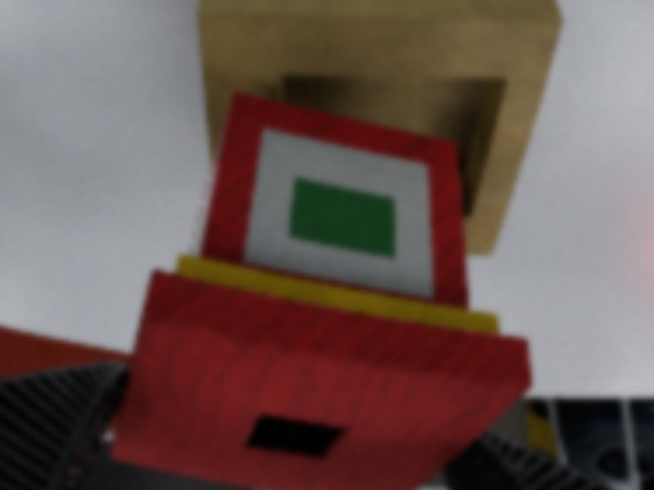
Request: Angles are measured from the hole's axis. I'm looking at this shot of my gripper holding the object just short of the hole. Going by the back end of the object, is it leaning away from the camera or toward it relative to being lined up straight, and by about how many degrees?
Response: Toward the camera, 2°
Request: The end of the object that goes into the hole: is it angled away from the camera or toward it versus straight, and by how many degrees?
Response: Away from the camera, 2°
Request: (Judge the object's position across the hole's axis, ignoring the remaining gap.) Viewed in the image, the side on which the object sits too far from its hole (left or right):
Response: Left
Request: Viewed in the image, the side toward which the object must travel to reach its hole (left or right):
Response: Right
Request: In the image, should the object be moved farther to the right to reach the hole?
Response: Yes
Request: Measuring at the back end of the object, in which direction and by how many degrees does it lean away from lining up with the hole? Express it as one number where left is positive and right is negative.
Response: +2°
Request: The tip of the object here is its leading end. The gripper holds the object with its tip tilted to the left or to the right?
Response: The tip is tilted to the right.
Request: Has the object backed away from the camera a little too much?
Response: No
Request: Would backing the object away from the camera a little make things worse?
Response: No
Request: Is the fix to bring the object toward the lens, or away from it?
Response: Away from the lens, 2.4 mm.
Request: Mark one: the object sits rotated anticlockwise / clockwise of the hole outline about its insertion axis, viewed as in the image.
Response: clockwise
